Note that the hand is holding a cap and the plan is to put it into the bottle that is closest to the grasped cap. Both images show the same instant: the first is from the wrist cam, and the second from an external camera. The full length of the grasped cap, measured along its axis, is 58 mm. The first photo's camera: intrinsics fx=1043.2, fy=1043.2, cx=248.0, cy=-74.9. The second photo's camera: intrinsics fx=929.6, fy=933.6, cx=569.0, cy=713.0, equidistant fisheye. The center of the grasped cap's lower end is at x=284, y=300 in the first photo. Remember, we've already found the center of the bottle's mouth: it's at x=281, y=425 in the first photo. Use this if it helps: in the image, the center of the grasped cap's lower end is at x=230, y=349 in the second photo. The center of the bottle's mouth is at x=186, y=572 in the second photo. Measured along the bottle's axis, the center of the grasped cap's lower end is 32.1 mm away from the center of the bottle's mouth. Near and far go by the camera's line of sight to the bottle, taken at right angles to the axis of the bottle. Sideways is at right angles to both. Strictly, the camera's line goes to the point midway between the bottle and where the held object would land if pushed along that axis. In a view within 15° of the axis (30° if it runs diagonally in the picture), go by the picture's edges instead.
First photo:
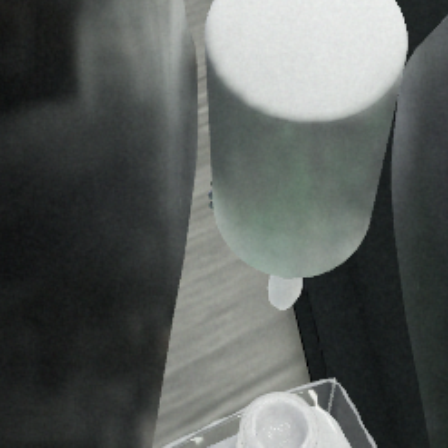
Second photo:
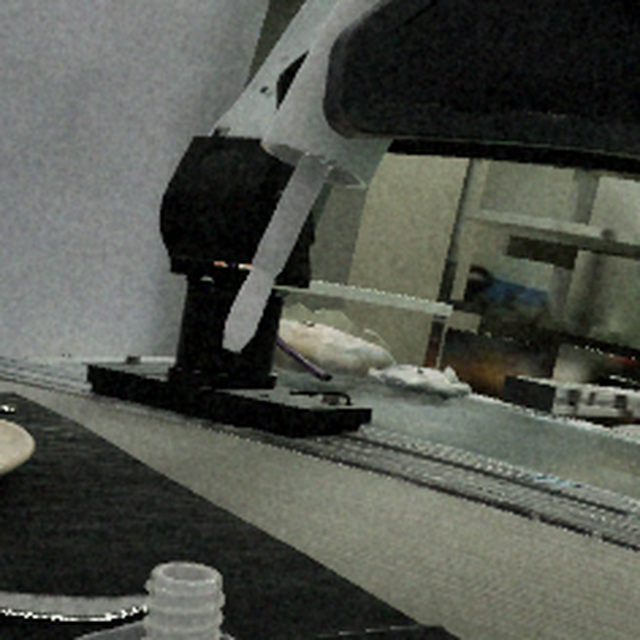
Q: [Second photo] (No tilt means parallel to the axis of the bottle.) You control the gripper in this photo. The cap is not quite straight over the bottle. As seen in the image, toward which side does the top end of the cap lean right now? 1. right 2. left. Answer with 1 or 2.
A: 1
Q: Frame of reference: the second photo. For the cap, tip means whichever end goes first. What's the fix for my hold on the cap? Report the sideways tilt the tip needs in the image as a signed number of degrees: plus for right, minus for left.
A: 14°
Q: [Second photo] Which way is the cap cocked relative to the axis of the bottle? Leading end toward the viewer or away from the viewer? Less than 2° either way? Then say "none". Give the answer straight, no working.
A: none
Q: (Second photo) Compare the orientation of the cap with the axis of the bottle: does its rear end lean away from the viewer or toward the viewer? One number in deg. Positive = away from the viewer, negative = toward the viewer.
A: +1
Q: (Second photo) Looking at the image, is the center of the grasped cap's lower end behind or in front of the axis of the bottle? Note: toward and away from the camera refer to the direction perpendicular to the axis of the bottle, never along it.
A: in front
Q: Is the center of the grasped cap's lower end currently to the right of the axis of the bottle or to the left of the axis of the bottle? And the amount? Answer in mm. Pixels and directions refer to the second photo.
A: right, 2.2 mm
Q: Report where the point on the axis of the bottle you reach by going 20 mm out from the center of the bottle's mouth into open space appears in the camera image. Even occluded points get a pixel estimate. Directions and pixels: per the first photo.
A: x=292, y=345
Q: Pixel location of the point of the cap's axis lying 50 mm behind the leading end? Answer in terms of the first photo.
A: x=302, y=79
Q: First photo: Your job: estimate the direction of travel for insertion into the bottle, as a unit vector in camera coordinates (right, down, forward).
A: [-0.05, 0.80, 0.60]
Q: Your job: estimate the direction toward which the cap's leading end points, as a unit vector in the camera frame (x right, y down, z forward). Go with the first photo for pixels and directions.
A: [0.00, 0.64, 0.77]
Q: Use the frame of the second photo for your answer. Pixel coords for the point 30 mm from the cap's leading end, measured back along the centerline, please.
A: x=323, y=147
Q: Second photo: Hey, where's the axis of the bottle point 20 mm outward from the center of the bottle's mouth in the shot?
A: x=202, y=433
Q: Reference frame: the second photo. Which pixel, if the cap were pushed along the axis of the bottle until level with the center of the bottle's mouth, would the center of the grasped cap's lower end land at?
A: x=201, y=576
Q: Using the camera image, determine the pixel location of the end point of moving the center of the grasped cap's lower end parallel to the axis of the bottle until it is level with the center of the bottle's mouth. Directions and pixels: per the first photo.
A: x=267, y=436
